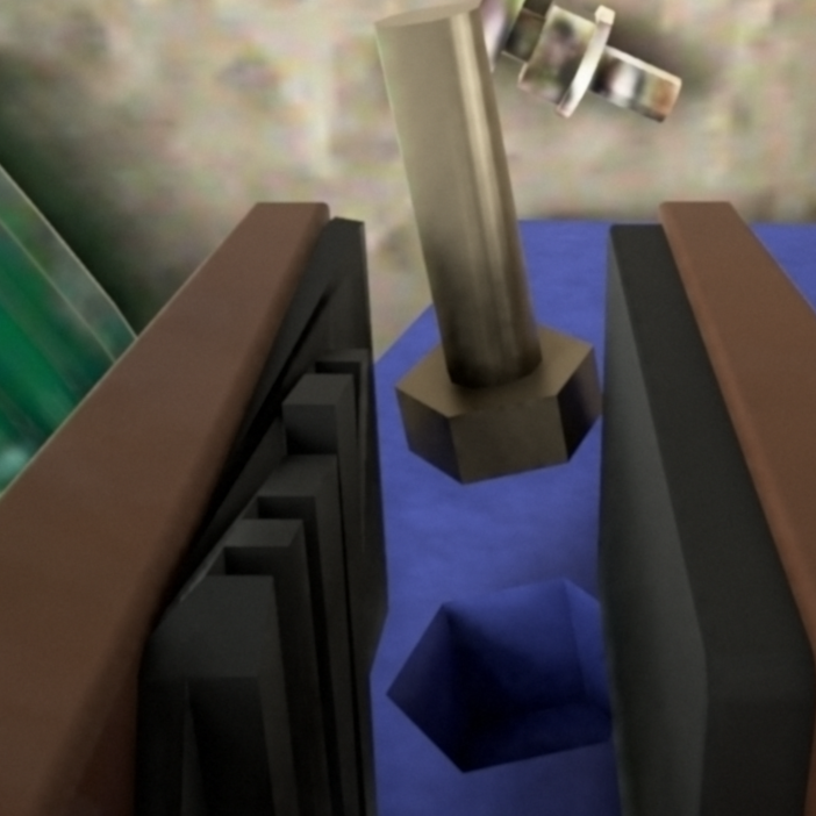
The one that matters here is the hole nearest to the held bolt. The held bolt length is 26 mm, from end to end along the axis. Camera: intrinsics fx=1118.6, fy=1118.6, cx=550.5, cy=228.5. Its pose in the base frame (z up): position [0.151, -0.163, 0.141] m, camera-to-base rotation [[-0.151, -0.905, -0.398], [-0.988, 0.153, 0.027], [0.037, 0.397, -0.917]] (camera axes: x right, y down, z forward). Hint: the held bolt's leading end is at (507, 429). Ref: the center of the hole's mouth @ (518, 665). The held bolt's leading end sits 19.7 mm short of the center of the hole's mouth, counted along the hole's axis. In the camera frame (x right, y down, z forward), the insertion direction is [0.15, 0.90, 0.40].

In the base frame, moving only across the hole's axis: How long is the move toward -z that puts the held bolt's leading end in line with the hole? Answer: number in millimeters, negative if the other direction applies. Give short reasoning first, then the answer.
Move to the right ≈ -2.5 mm, along [0.00, -0.99, -0.13]
Move further from the camera ≈ 0.9 mm, along [0.00, 0.13, -0.99]
z: -2.5 × -0.13 + 0.9 × -0.99 = -0.6 mm
So: 0.6

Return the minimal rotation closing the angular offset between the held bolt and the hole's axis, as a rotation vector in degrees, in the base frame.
[0, -4, 0]

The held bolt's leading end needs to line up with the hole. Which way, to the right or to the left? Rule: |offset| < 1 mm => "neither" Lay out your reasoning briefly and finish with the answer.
Leading end at (507, 429), hole at (518, 665)
Gap along the axis ≈ 19.7 mm
Pushed straight in, it lands at (554, 666)
Its miss has a component of 35.4 px to the right
Scale that way ≈ 14.46 px/mm
Offset = 35.4 / 14.46 = 2.4 mm
So: Left

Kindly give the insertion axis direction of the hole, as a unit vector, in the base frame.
[-1.00, 0.00, 0.00]

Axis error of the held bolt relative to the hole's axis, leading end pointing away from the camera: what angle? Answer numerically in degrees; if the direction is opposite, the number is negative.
-4

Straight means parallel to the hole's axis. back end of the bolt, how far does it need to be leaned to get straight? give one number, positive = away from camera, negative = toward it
-4°

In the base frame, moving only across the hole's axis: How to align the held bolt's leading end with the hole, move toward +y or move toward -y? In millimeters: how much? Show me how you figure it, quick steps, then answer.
Move to the right ≈ -2.5 mm, along [0.00, -0.99, -0.13]
Move further from the camera ≈ 0.9 mm, along [0.00, 0.13, -0.99]
y: -2.5 × -0.99 + 0.9 × 0.13 = 2.6 mm
So: +y, 2.6 mm

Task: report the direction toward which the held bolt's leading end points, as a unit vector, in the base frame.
[-1.00, 0.00, 0.08]

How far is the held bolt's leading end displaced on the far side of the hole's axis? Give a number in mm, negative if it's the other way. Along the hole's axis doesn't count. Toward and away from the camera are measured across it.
-0.9

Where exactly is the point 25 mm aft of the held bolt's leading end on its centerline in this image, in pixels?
(429, 32)

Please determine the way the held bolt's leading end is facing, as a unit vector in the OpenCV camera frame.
[0.16, 0.93, 0.33]

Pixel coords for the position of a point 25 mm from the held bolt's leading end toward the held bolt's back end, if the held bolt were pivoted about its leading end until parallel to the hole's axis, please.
(428, 39)

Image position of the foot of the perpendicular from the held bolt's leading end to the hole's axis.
(467, 431)
